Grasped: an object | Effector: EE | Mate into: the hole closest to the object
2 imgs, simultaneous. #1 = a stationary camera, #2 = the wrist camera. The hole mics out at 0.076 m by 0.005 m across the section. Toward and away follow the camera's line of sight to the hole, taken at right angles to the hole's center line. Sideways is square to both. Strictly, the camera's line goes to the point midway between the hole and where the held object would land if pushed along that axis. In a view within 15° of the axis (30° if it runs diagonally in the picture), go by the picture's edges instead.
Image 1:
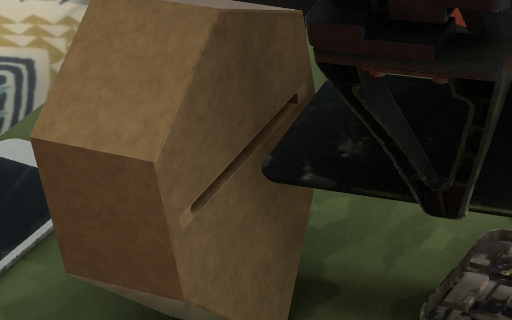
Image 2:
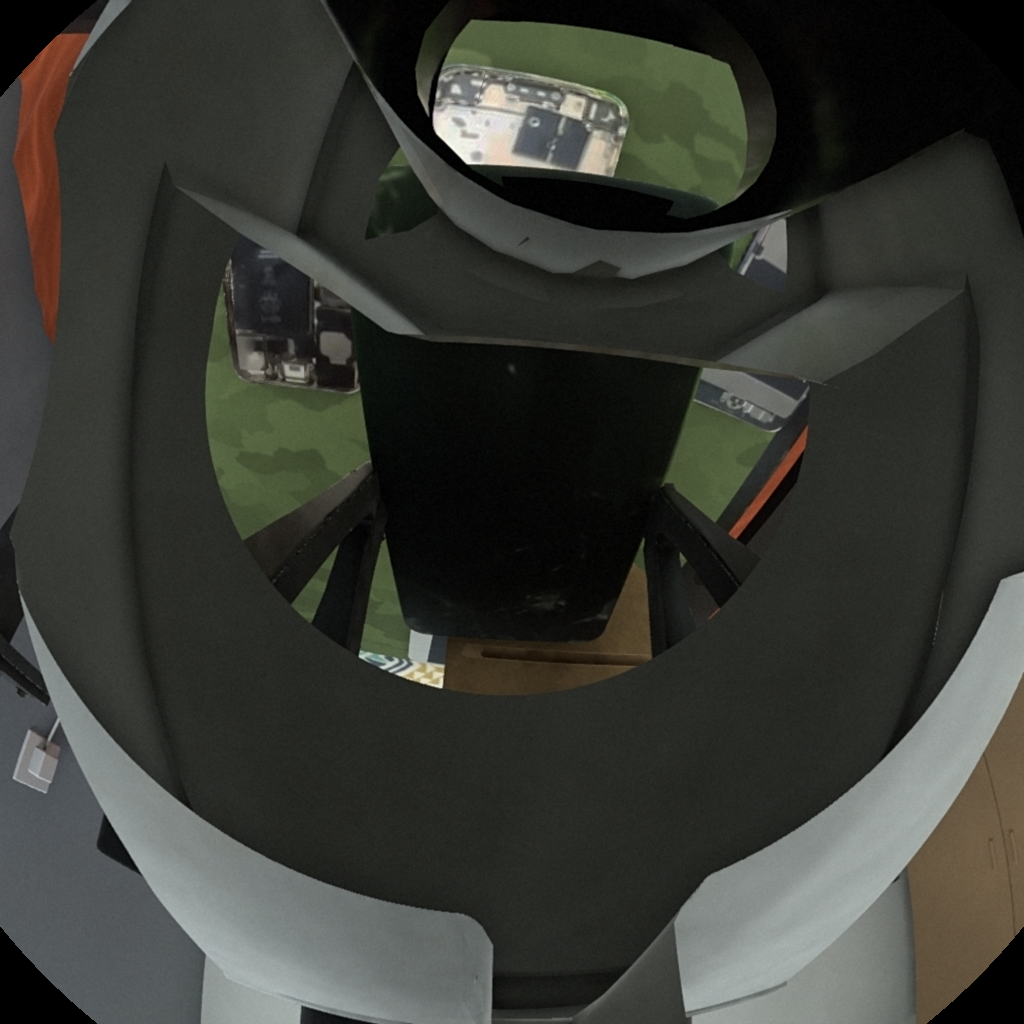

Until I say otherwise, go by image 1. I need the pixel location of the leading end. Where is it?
(296, 121)
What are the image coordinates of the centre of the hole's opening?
(246, 152)
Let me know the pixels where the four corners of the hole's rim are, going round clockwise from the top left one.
(296, 91), (298, 103), (192, 218), (189, 206)
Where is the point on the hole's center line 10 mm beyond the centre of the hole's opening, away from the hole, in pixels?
(270, 157)
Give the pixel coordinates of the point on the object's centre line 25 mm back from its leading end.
(358, 129)
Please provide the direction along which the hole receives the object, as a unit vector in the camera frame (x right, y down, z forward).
[-0.85, -0.17, 0.49]
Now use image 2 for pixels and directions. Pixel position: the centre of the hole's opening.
(578, 658)
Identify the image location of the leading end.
(503, 637)
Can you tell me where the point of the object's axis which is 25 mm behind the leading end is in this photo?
(507, 601)
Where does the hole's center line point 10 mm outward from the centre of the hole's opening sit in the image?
(585, 646)
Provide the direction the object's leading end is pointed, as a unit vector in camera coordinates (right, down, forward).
[-0.06, 0.71, 0.70]
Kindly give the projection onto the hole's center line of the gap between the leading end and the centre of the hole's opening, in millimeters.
2.8 mm
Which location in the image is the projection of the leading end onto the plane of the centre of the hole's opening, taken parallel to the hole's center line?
(502, 641)
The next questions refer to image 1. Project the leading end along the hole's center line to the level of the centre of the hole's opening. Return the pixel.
(289, 120)
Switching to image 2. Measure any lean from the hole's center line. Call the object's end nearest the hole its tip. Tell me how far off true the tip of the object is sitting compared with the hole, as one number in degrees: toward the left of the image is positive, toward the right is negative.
-4.6°
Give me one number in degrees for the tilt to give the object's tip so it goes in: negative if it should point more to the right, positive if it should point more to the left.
+4.6°
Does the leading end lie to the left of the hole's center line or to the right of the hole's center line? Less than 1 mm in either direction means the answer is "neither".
Left
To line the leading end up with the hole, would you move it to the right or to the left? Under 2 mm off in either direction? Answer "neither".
Right
